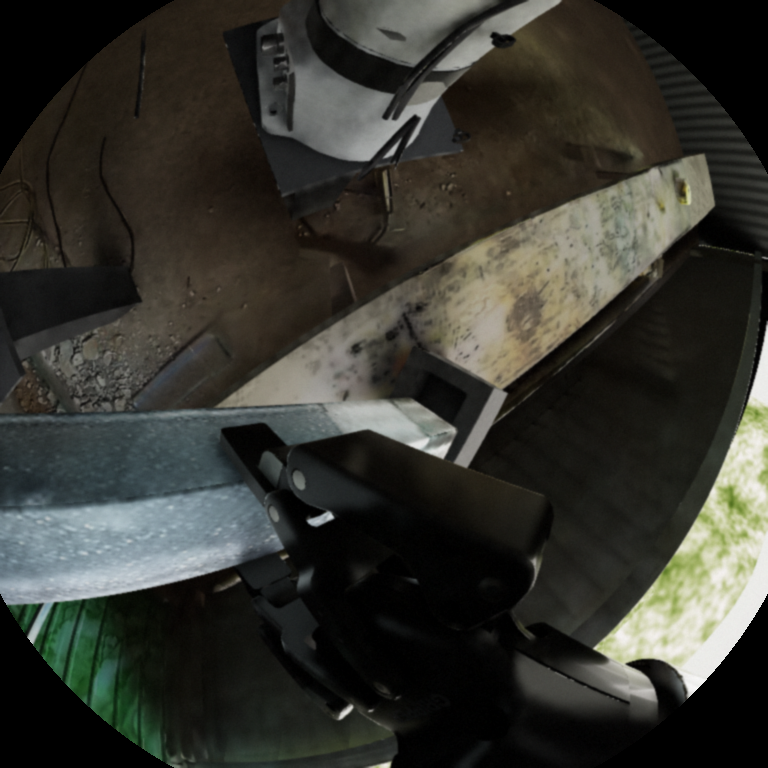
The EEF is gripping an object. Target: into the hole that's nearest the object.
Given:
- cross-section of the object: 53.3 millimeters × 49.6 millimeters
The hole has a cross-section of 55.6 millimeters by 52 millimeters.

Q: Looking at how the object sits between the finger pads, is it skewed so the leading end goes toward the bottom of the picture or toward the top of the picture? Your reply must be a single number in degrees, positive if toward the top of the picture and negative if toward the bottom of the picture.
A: 0

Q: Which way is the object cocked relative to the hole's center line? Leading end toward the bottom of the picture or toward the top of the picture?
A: Up

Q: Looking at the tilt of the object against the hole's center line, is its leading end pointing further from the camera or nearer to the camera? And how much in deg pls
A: Further, 2°

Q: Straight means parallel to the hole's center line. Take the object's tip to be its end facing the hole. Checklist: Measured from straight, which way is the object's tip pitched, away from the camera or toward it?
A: The tip is pitched 2° away from the camera.

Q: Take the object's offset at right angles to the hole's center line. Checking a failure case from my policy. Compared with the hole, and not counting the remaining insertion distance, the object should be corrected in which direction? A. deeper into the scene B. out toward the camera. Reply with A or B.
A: A

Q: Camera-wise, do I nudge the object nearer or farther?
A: farther

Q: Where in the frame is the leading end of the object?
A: [418, 441]

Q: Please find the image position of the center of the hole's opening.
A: [429, 408]

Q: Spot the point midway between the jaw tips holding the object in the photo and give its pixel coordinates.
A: [231, 480]

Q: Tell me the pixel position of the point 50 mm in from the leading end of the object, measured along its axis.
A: [375, 453]

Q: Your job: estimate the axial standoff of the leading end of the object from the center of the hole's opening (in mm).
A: 22.8 mm

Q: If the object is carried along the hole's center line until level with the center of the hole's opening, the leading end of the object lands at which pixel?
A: [434, 441]

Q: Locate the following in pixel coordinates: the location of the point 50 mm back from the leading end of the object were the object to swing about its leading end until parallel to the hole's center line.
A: [374, 442]
